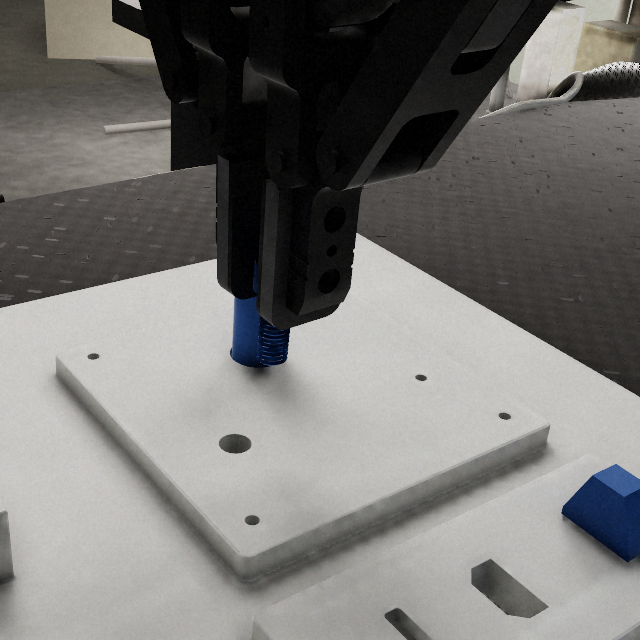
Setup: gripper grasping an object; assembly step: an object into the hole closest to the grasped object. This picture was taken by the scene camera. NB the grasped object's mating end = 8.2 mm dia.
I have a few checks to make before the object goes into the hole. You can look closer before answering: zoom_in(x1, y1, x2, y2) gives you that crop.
zoom_in(170, 290, 380, 500)
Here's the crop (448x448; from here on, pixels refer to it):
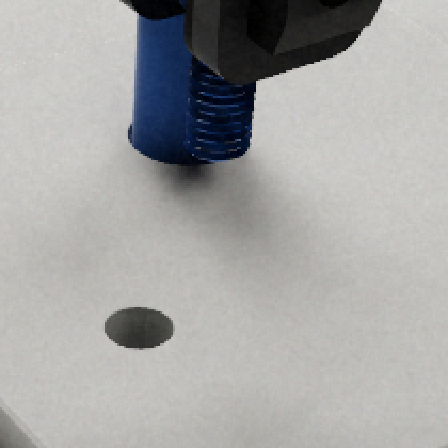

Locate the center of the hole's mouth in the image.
(139,327)

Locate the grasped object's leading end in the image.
(217,146)

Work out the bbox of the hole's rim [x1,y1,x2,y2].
[104, 307, 173, 347]

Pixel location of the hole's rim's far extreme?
(140,307)

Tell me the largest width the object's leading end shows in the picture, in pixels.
66

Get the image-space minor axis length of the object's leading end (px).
34

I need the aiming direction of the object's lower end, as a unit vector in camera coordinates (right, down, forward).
[-0.10, 0.88, 0.47]

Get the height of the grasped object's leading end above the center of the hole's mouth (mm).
27.2

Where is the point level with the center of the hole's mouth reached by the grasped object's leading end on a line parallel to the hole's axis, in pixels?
(205,325)

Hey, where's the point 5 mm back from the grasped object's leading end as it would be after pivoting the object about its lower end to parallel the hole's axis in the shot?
(219,111)

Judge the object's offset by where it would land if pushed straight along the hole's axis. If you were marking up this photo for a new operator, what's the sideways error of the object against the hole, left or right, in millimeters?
Right, 8.6 mm

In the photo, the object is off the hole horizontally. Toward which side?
The right side

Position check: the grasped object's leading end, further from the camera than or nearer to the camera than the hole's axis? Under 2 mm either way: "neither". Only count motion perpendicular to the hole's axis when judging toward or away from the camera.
neither

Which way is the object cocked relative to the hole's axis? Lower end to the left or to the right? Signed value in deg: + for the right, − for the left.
-1
